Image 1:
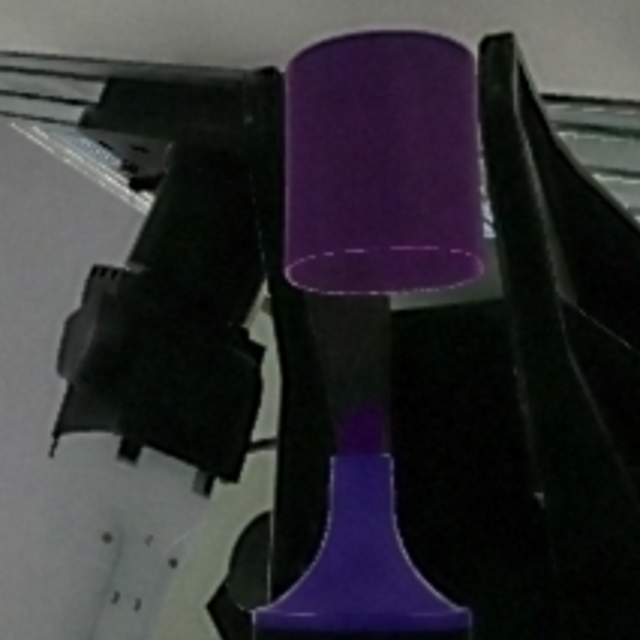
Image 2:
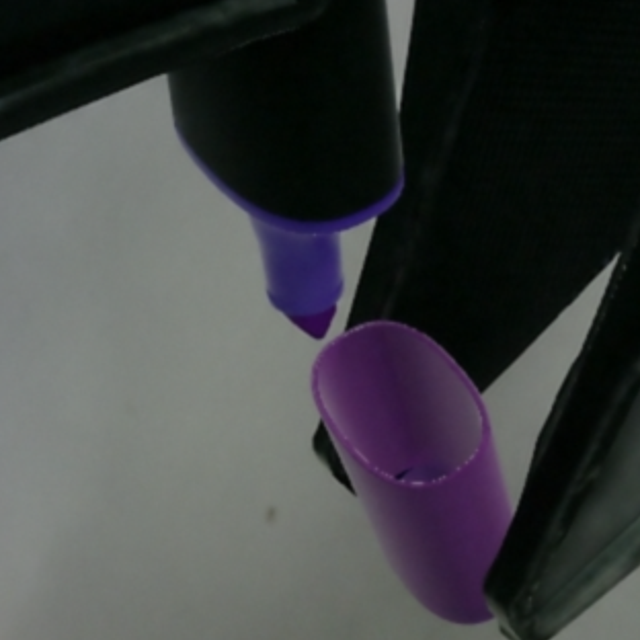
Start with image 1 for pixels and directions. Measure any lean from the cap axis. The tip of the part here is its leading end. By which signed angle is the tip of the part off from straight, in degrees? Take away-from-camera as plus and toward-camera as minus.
-10.0°

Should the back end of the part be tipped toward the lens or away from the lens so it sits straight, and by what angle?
Toward the lens, 10.0°

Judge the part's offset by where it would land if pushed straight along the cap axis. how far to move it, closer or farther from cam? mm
farther, 7 mm

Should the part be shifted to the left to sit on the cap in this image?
No

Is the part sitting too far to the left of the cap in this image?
Yes
